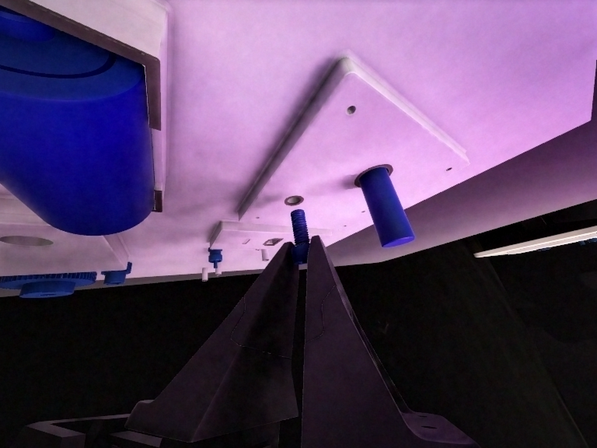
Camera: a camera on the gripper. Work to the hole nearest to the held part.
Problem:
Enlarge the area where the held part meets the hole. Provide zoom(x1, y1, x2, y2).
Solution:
zoom(250, 180, 360, 290)
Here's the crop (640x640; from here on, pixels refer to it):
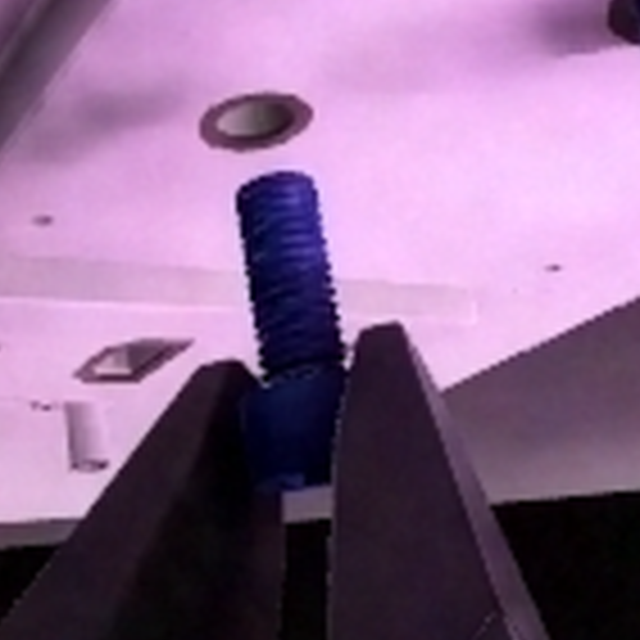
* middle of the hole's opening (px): [255, 123]
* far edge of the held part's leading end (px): [278, 205]
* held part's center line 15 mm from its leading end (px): [300, 335]
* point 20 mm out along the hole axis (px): [287, 291]
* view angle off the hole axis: 61 deg
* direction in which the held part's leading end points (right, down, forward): [-0.16, -0.93, 0.34]
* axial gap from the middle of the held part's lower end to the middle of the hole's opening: 12.7 mm
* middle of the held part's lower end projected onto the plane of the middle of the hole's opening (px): [254, 78]
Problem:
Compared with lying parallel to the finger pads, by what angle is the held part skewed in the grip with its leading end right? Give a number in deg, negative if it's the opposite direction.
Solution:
-3
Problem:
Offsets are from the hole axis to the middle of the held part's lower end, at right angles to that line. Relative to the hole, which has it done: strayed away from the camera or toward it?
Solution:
toward
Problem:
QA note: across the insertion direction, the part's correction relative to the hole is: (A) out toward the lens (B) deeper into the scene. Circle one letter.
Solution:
B
